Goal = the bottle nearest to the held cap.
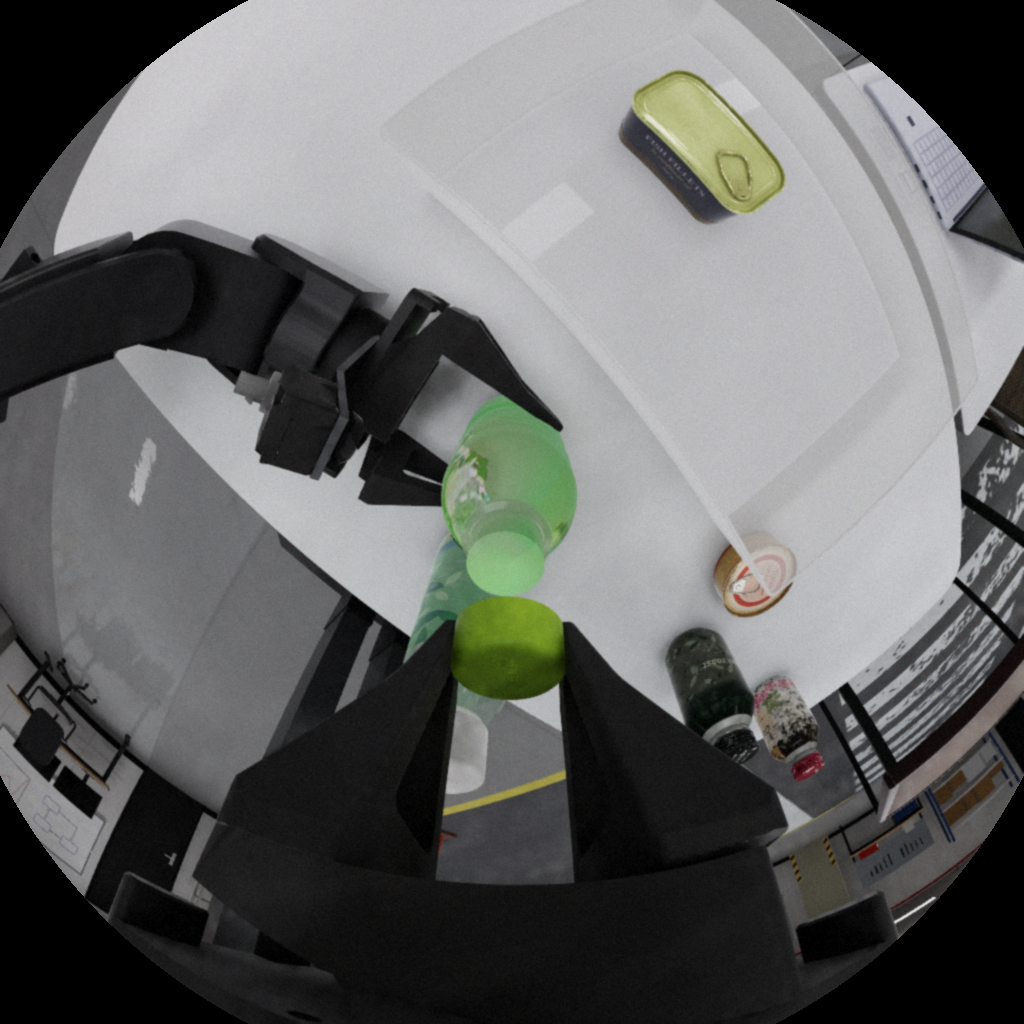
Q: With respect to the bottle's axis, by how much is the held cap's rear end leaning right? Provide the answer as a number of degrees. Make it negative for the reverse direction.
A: -0.6
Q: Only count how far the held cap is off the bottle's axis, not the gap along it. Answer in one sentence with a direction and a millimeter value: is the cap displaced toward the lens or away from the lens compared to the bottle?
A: It is displaced 4.3 mm away from the lens.
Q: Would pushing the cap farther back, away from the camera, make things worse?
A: Yes
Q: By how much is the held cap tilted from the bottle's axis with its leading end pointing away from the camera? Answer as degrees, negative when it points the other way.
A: -7.9
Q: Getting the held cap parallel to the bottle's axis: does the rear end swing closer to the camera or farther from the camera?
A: Closer
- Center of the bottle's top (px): (505, 565)
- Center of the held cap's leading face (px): (509, 633)
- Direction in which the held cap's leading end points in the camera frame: [0.03, -0.56, 0.83]
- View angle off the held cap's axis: 51.9°
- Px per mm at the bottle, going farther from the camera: 2.5
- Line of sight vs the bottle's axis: 34.2°
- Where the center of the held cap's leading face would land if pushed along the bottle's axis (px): (510, 576)
